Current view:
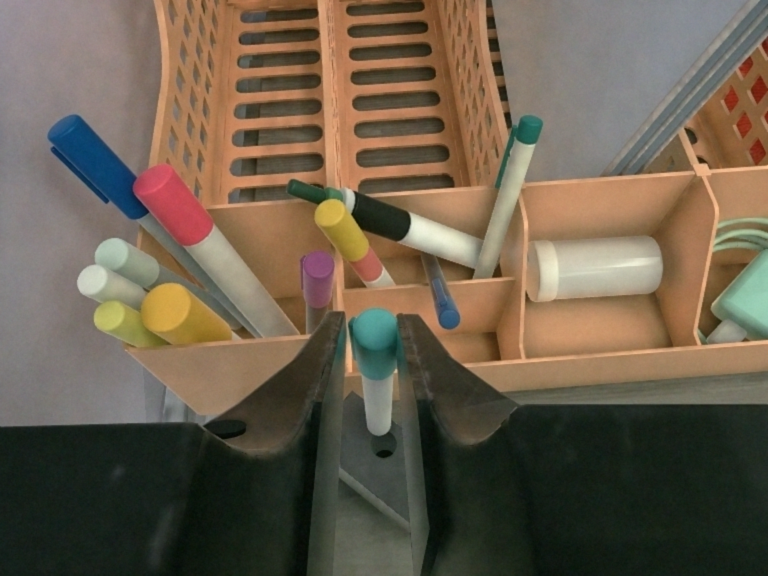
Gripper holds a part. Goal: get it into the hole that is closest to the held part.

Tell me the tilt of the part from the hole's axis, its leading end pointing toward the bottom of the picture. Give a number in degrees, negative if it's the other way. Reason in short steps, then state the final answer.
Leading end at (378, 424)
50 mm back along its center line: (377, 390)
If it were straight, that would be at (375, 387)
The difference has a component of 3.8 px toward the bottom of the picture
At about 2.83 px/mm, that's 3.8 / 2.83 = 1.3 mm
Its rear end leans asin(1.3 / 50) = 1° that way, so its leading end points toward the top of the picture
=> -1
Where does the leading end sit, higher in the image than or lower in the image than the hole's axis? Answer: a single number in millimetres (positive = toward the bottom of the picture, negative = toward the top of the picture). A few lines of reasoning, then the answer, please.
Leading end at (378, 424), hole at (383, 444)
Gap along the axis ≈ 2.3 mm
Pushed straight in, it lands at (379, 425)
Its miss has a component of 18.4 px toward the top of the picture
Scale that way ≈ 2.39 px/mm
Offset = 18.4 / 2.39 = 7.7 mm
=> -7.7
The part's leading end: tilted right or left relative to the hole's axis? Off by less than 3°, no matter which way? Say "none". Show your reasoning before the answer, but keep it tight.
Leading end at (378, 424)
50 mm back along its center line: (377, 390)
If it were straight, that would be at (375, 387)
The difference has a component of 2.7 px right
At about 2.92 px/mm, that's 2.7 / 2.92 = 0.9 mm
Its rear end leans asin(0.9 / 50) = 1° that way, so its leading end points left
=> none
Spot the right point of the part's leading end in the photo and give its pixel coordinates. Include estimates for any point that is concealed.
(390, 424)
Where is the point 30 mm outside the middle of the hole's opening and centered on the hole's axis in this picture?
(381, 426)
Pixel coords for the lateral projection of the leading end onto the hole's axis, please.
(383, 442)
